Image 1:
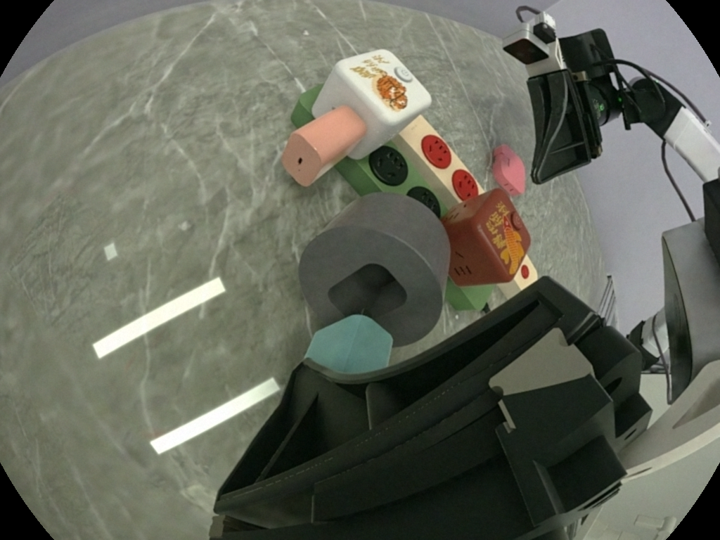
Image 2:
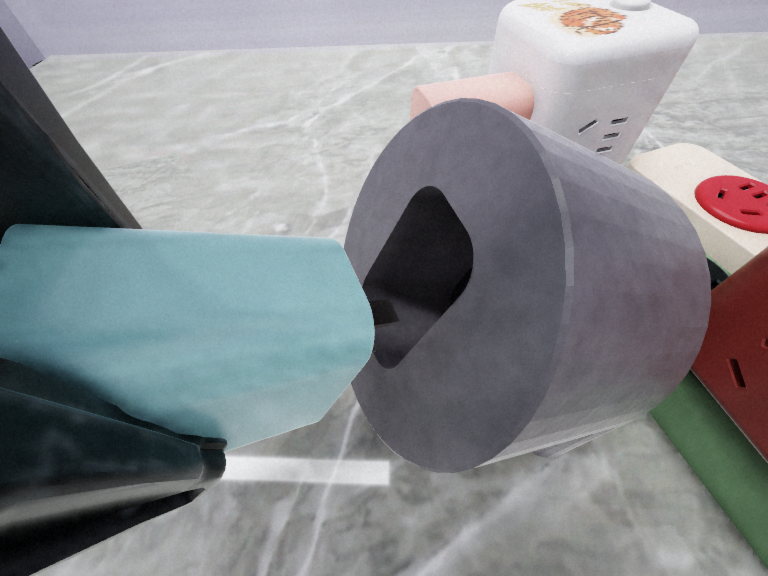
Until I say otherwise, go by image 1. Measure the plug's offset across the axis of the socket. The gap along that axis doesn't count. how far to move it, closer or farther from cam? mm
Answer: closer, 11 mm

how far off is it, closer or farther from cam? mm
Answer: farther, 11 mm

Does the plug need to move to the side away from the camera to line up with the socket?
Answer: No

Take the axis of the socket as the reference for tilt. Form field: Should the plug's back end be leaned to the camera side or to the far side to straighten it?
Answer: The back end should be leaned 4° to the camera side.

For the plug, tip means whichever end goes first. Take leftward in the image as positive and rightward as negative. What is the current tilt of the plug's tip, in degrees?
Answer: 7°

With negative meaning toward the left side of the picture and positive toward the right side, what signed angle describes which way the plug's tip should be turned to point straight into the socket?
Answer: +7°

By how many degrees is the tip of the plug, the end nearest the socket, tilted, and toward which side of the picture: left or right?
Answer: 7° to the left
